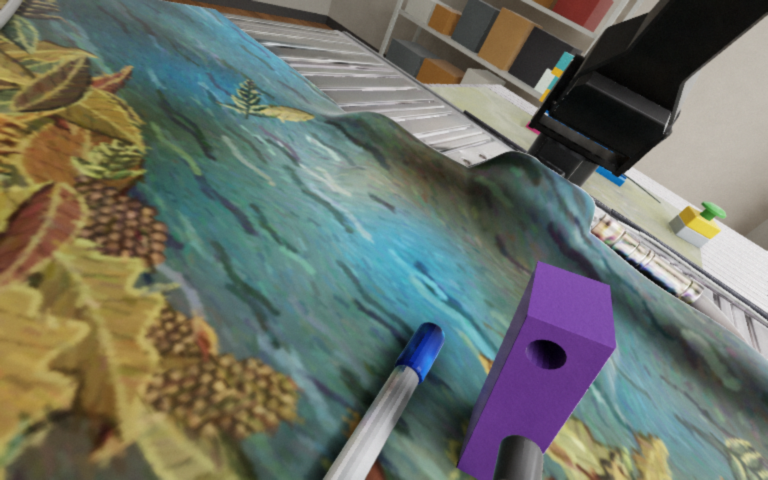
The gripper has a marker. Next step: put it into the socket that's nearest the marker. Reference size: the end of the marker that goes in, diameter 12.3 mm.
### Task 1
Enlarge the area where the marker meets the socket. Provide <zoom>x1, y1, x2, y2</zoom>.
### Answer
<zoom>440, 270, 650, 480</zoom>
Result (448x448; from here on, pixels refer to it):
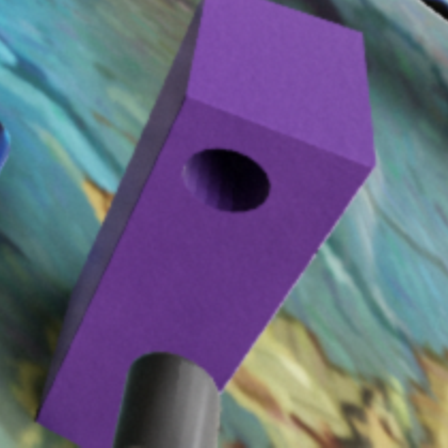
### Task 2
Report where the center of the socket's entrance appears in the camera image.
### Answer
(225, 180)
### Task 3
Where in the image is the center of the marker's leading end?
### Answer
(174, 376)
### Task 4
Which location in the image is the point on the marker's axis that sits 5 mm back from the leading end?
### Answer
(170, 408)
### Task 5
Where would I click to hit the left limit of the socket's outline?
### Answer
(182, 171)
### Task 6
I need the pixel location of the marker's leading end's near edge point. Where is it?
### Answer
(178, 347)
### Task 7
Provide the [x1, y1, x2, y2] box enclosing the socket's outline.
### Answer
[182, 148, 270, 212]
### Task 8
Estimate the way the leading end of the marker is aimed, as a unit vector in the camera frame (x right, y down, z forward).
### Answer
[0.42, -0.42, 0.80]
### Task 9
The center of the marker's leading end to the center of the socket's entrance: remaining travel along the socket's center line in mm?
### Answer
32.5 mm
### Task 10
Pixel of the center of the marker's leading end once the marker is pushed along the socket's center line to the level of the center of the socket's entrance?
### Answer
(200, 208)
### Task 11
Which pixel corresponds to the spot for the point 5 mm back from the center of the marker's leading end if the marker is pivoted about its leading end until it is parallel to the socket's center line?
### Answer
(169, 409)
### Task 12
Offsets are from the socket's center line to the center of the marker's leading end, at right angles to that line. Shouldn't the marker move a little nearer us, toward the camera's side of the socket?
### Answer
Yes
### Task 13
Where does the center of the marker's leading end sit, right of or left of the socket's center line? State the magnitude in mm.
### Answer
Left, 3.3 mm
